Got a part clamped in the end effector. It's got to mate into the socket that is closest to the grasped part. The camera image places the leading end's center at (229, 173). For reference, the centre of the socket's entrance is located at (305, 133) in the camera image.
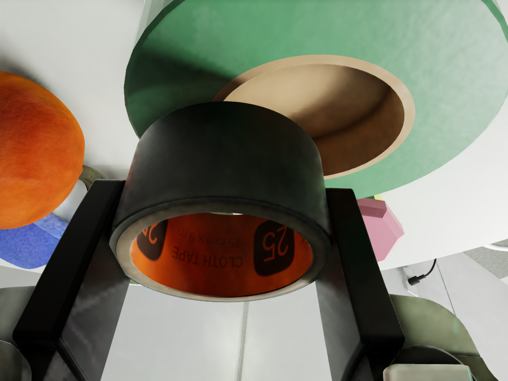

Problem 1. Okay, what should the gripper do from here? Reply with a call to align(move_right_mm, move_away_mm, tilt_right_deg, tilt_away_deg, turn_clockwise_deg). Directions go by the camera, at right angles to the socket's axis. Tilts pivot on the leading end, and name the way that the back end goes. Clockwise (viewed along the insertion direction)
align(19.7, -3.3, -2, 11, 0)
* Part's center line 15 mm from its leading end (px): (226, 222)
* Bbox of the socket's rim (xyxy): [213, 64, 404, 177]
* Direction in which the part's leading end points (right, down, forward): [0.00, -0.78, 0.62]
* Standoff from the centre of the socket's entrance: 10 mm
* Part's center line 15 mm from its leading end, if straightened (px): (225, 228)
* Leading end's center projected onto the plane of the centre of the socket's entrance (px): (231, 141)
